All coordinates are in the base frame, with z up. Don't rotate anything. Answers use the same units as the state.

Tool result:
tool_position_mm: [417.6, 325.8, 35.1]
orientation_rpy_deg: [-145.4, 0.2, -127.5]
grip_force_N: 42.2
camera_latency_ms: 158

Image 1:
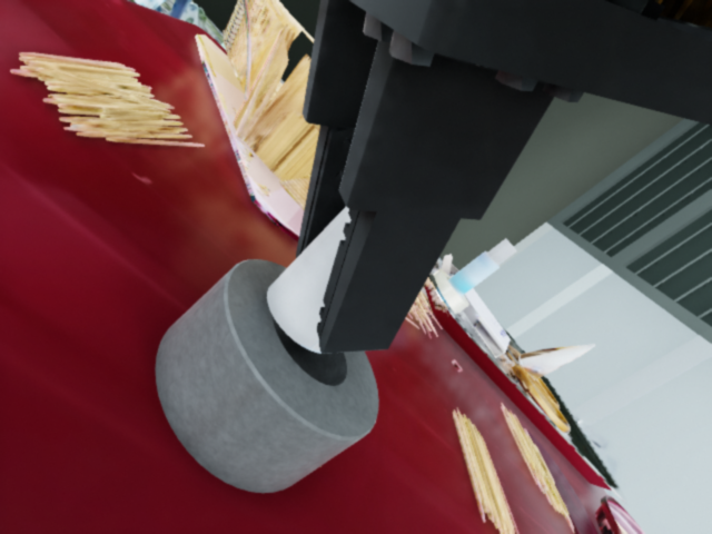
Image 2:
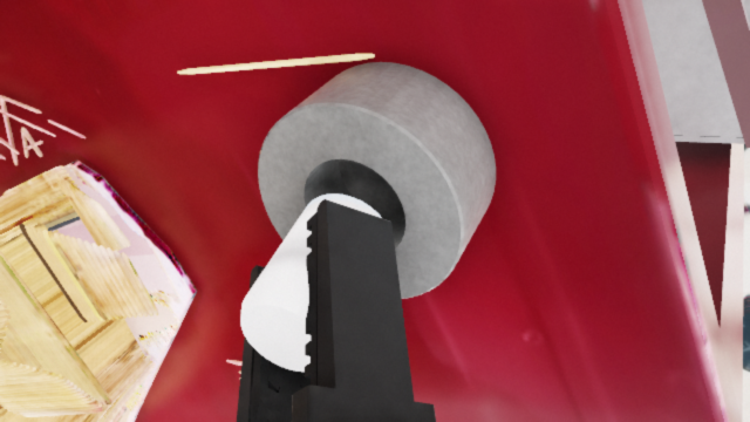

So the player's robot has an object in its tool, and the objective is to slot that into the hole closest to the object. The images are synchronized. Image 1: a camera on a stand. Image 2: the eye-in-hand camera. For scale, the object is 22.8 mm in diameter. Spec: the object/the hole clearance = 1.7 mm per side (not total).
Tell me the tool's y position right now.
325.8 mm
